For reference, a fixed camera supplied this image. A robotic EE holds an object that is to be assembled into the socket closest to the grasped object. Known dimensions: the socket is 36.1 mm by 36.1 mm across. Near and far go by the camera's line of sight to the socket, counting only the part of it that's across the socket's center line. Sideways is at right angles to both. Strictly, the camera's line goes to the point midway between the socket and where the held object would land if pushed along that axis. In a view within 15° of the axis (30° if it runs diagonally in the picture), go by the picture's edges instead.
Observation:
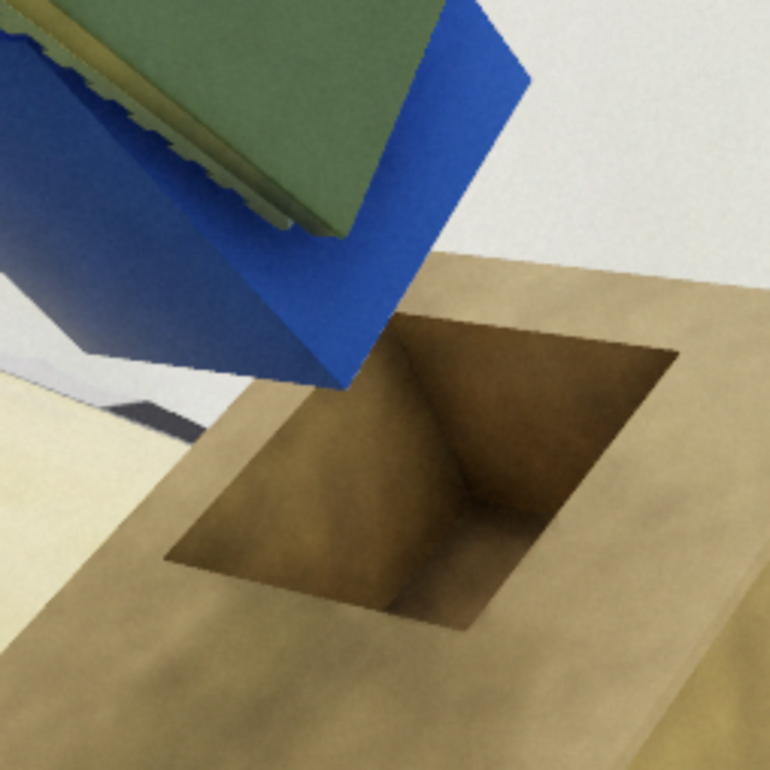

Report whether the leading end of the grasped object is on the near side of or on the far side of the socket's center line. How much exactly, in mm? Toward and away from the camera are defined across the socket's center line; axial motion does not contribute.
0.2 mm to the far side
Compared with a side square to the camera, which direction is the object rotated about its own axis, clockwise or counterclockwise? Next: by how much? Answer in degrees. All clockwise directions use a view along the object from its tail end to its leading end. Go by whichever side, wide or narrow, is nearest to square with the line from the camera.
29° counterclockwise
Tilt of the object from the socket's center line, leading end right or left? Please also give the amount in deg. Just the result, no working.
12° right
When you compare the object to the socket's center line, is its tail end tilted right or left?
left
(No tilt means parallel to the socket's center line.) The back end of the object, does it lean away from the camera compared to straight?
No
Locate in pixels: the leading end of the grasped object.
x=305, y=220
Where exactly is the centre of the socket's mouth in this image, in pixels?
x=421, y=455
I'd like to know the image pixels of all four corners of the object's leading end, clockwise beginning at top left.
x=270, y=74, x=535, y=79, x=347, y=392, x=84, y=355
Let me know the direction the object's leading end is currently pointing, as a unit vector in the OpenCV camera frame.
[0.45, 0.57, 0.69]
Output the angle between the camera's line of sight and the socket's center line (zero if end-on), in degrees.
55
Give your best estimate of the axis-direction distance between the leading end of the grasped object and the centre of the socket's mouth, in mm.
26.7
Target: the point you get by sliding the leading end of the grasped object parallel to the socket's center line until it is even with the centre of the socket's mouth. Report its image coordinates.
x=420, y=455
